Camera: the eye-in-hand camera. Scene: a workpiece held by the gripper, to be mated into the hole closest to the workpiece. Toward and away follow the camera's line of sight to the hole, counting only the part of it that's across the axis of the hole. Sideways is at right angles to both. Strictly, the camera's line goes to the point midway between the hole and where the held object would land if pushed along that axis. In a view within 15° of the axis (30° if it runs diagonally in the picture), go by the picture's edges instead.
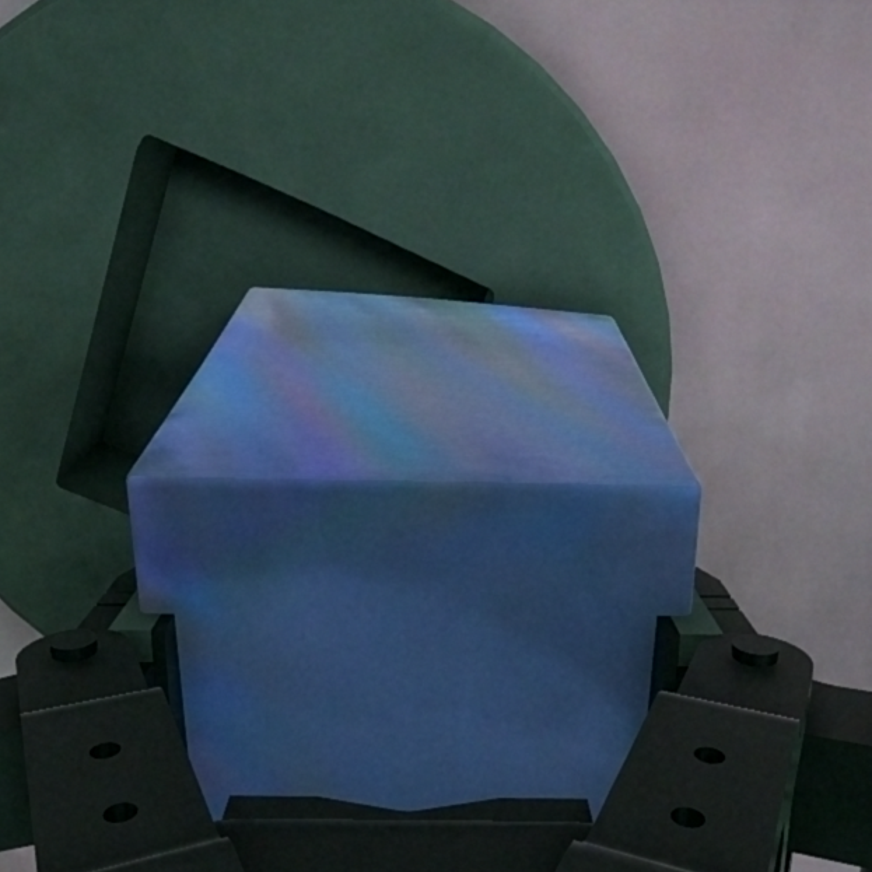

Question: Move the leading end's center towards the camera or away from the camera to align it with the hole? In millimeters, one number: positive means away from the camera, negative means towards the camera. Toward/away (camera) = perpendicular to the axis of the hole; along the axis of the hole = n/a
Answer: -1
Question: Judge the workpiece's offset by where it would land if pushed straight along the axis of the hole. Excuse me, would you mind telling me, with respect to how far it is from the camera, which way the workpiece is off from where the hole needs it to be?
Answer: Too far from the camera
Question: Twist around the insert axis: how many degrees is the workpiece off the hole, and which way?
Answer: 19°, counterclockwise
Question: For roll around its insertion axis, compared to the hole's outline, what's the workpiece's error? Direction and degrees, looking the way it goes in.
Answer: Counterclockwise 19°
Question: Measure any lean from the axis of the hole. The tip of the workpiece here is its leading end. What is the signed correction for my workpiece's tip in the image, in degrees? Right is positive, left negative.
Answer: 4°
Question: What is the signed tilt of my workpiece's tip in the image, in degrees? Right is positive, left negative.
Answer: -4°
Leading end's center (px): (426, 476)
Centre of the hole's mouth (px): (263, 389)
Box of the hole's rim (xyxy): [43, 132, 510, 609]
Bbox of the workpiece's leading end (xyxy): [248, 285, 625, 642]
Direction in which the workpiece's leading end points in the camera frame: [0.01, -0.36, 0.93]
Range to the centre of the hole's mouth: 20.2 cm
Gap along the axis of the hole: 5 mm
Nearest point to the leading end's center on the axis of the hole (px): (258, 396)
